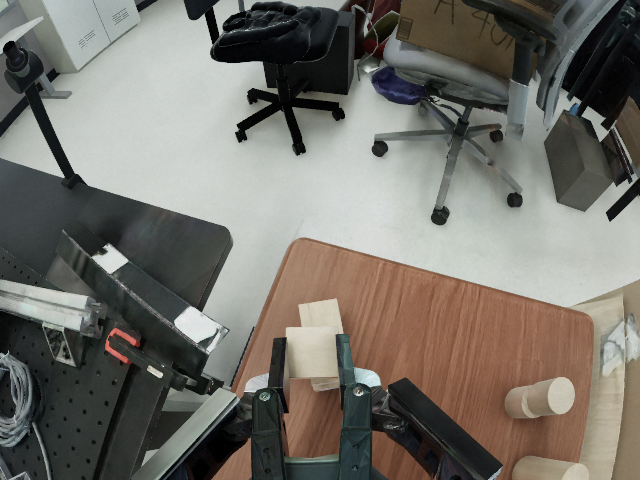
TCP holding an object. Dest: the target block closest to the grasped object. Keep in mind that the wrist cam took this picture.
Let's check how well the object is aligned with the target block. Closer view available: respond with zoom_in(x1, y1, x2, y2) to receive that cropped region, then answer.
zoom_in(260, 290, 370, 400)
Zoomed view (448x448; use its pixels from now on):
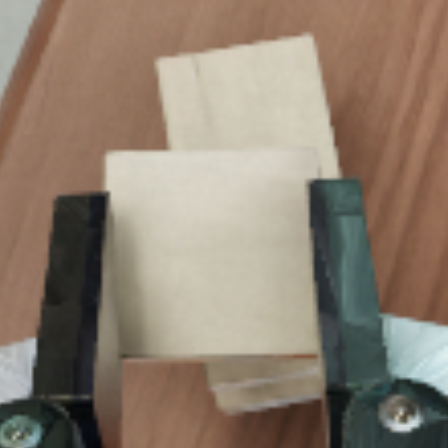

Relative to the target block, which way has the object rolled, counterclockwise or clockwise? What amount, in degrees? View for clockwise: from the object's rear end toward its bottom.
clockwise, 1 deg

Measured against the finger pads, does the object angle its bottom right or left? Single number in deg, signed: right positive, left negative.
0

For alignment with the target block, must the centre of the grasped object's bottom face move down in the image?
no

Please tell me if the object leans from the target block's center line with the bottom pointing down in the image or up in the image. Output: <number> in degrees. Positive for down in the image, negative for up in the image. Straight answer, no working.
-1

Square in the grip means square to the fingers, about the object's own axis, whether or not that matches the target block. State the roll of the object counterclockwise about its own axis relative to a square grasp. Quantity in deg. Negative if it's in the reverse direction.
-2

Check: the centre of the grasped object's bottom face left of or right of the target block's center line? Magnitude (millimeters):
right, 1 mm
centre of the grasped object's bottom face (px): (218, 264)
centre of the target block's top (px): (215, 246)
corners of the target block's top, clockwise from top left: (116, 152), (307, 144), (319, 340), (119, 348)
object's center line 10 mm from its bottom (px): (215, 255)
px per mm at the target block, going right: 6.6
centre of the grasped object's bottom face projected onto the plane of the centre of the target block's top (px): (220, 270)
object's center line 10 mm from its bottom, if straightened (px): (215, 254)
